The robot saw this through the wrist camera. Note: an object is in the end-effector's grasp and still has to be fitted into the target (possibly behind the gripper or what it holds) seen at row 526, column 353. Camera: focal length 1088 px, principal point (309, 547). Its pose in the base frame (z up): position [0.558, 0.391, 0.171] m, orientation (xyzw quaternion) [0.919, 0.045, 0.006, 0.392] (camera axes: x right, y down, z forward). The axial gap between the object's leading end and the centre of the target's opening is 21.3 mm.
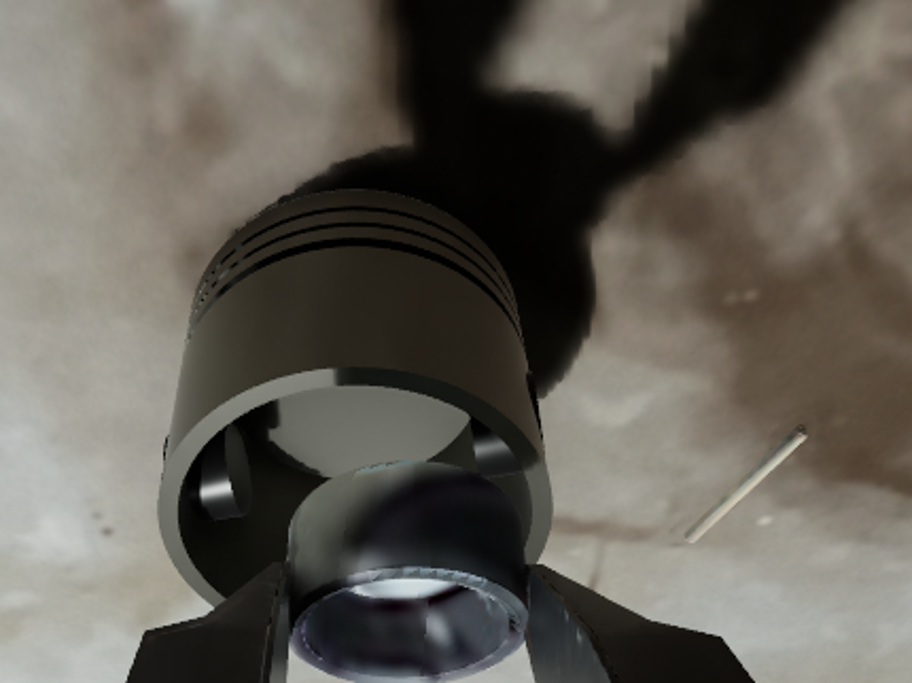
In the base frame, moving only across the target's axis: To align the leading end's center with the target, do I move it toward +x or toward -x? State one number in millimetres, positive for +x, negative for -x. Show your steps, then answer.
Move to the right ≈ -7.1 mm, along [0.99, 0.15, 0.00]
Move further from the camera ≈ 20.6 mm, along [0.15, -0.99, 0.00]
x: -7.1 × 0.99 + 20.6 × 0.15 = -3.9 mm
So: -3.9

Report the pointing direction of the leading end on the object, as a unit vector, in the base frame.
[-0.03, 0.19, -0.98]

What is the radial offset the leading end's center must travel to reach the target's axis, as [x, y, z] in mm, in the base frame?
[-3.9, -21.5, 0.0]

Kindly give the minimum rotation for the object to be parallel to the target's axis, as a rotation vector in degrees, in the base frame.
[-11, -1, 0]

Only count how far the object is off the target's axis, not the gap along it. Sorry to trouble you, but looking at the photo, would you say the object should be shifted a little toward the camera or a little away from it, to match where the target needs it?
away

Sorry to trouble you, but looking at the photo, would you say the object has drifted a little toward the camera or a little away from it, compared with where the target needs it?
toward

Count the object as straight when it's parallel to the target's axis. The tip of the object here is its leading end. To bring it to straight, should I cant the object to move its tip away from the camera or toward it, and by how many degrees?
Tip away from the camera, 11°
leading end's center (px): (404, 528)
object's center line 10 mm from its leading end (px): (407, 595)
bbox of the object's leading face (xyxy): [288, 457, 521, 587]
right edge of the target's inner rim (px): (532, 521)
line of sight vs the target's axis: 45 degrees
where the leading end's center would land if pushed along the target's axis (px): (398, 422)
